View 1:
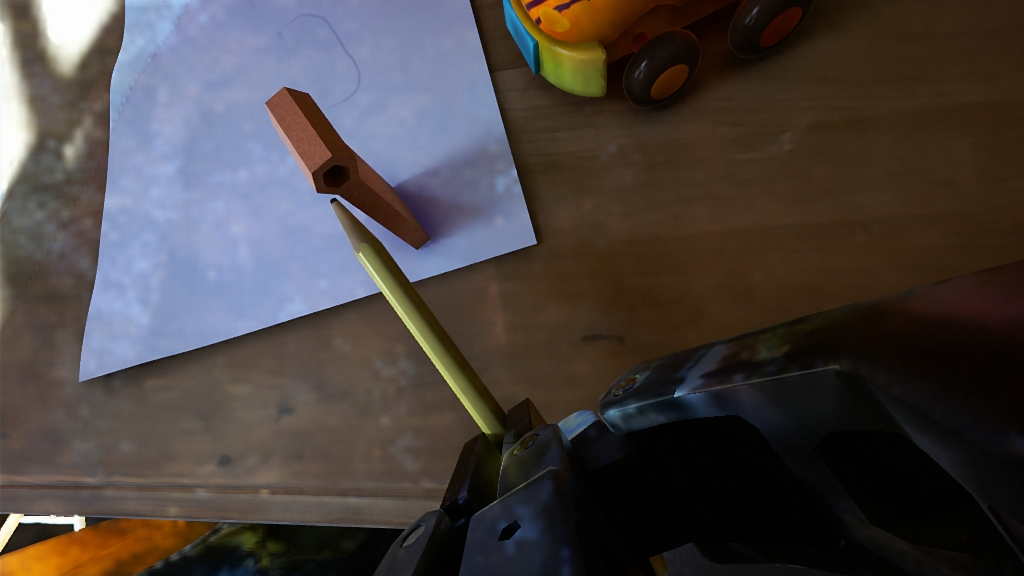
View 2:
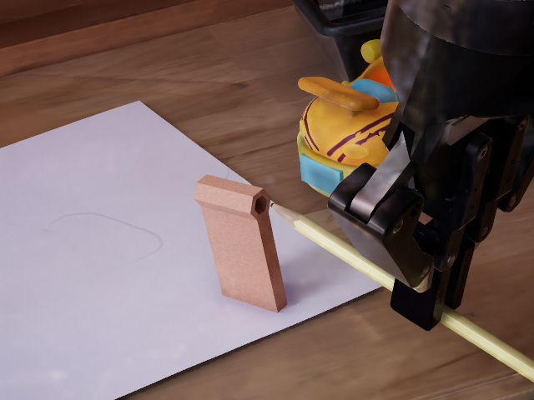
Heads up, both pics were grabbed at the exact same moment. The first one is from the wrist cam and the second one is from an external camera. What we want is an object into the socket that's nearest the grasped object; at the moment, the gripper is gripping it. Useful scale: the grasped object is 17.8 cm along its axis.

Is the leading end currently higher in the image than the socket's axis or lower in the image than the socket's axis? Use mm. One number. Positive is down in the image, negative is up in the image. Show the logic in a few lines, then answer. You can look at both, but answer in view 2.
Leading end at (270, 204), socket at (260, 205)
Gap along the axis ≈ 9.5 mm
Pushed straight in, it lands at (254, 200)
Its miss has a component of 3.3 px up in the image
Scale that way ≈ 2.26 px/mm
Offset = 3.3 / 2.26 = 1.5 mm
=> -1.5
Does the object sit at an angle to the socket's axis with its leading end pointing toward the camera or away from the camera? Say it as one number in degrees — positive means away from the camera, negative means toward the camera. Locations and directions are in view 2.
-10
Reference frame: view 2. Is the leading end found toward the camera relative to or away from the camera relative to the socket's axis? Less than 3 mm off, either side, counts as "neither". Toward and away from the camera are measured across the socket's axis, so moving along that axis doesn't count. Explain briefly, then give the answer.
View 2: leading end at (270, 204), socket at (260, 205)
View 1: leading end at (332, 198), socket at (336, 176)
Let g be the gap along the axis, d the offset away from view 2's camera, and s the offset downward in view 2
s ≈ -1.5 mm
In view 2 it looks 4.2 mm out along the axis: 0.79 g + 0.61 d = 4.2
In view 1 it looks -4.3 mm across the axis (right is positive): 0.91 d - 0.42 s = -4.3
Solving: g = 9.5 mm, d = -5.4 mm
=> toward
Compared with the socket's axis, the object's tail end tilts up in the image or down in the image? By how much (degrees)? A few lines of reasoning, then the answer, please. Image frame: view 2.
Leading end at (270, 204)
50 mm back along its center line: (360, 260)
If it were straight, that would be at (363, 227)
The difference has a component of 33.3 px down in the image
At about 2.37 px/mm, that's 33.3 / 2.37 = 14.1 mm
Its tail end leans asin(14.1 / 50) = 16° that way, so its leading end points up in the image
=> 16° down
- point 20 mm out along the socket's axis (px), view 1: (369, 223)
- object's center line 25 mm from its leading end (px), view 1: (386, 273)
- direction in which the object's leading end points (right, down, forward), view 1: [-0.59, -0.80, 0.03]
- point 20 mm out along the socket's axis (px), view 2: (296, 214)
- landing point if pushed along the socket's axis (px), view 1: (317, 176)
